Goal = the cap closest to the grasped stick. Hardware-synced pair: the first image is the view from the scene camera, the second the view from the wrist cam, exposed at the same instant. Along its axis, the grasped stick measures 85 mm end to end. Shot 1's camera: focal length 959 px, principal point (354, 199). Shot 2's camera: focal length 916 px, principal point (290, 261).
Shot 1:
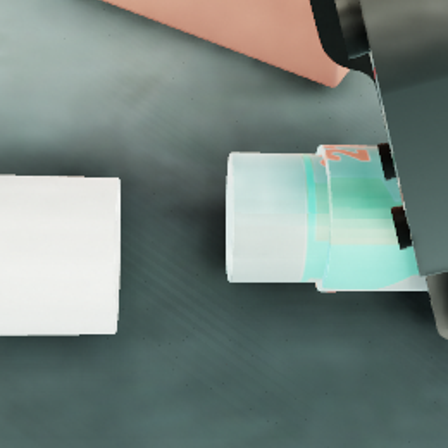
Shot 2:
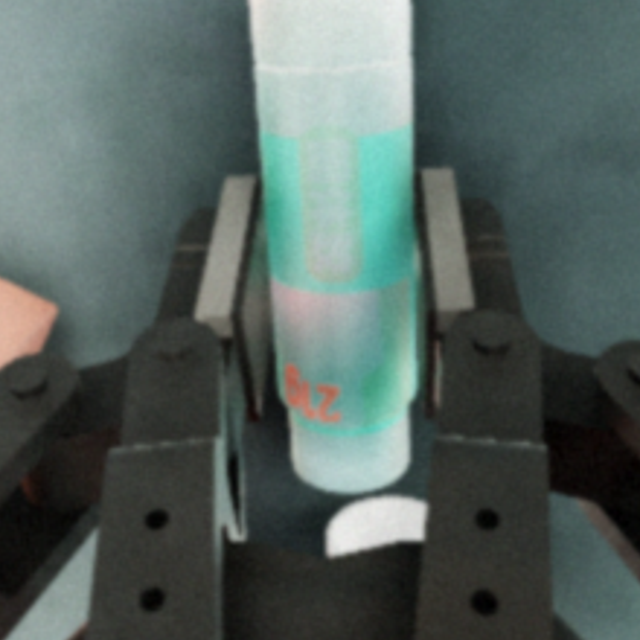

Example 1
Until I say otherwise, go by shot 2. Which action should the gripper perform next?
Shift the grasped stick 7 mm to the right and 2 mm away from the viewer. Then push it straight in.

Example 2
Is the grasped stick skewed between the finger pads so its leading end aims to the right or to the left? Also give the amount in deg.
0°

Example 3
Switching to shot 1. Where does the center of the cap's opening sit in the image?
(117, 255)

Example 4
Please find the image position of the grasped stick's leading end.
(228, 217)

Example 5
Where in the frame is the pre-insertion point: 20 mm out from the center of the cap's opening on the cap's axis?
(244, 256)

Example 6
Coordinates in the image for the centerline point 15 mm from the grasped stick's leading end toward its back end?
(319, 218)

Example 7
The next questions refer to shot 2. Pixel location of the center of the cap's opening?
(389, 532)

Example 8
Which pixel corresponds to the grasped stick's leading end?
(350, 460)

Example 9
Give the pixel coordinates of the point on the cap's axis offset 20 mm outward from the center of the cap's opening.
(385, 440)

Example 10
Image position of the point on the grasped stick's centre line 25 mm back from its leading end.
(345, 337)

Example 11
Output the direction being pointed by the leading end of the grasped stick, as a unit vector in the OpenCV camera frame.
[0.06, 0.94, 0.35]

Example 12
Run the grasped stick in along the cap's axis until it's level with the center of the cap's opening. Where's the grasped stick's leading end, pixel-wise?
(355, 540)

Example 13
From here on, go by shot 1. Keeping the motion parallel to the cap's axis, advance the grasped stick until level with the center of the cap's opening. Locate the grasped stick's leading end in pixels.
(119, 215)

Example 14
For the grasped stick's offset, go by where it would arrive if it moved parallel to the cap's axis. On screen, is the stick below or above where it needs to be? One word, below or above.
above

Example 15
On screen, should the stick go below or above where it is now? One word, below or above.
below
